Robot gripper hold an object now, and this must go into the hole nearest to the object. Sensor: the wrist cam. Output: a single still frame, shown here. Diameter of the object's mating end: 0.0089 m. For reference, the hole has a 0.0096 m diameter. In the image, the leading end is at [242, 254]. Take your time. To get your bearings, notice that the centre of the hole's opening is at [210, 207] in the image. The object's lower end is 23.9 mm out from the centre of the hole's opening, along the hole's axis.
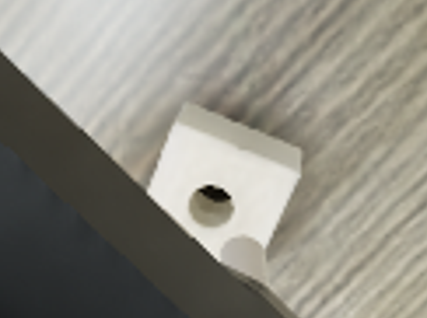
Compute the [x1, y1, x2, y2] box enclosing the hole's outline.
[188, 186, 233, 227]
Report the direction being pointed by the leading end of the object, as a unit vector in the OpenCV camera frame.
[0.01, -0.44, 0.90]
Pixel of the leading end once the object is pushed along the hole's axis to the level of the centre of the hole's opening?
[252, 206]
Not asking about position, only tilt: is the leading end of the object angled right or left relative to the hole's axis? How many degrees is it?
Hard to tell from this view: somewhere between 16° left and 14° right. A closer look or another angle would help.
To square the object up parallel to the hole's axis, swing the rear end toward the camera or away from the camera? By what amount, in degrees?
Unclear from this view: probably between 13° toward and 19° away. A closer look or another angle would help.
